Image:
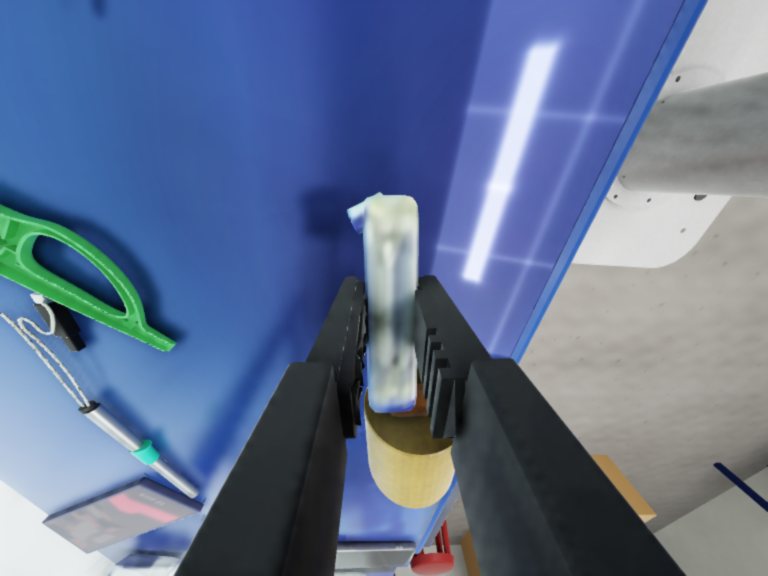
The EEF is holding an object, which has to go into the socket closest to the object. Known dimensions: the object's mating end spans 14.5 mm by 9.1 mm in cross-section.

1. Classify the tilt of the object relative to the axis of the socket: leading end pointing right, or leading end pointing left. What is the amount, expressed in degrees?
3 degrees right

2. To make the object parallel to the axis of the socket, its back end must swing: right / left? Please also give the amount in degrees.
3 degrees right

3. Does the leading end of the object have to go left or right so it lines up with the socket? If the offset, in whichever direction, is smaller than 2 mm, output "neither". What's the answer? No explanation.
Right

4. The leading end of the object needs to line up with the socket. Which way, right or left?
Right

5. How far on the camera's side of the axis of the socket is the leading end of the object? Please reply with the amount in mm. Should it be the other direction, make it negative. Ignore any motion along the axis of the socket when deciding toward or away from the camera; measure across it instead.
4

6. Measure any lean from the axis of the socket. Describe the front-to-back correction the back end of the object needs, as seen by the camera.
Leaning toward the camera

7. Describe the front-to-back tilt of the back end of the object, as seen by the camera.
Leaning away from the camera

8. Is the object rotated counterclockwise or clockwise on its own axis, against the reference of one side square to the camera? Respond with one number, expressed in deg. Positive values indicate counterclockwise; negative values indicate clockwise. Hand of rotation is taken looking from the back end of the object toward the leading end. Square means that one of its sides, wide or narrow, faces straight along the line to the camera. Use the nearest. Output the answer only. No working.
4
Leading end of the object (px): (392, 405)
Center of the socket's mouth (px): (414, 398)
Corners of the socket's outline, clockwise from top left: (389, 386), (434, 384), (442, 412), (392, 415)
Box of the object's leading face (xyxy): [371, 396, 415, 416]
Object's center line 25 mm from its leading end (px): (390, 328)
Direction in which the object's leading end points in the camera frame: [0.02, 0.99, 0.16]
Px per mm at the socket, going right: 3.1
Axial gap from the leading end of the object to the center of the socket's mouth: 1 mm
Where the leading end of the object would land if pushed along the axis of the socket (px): (392, 407)
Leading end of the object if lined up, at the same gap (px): (414, 396)
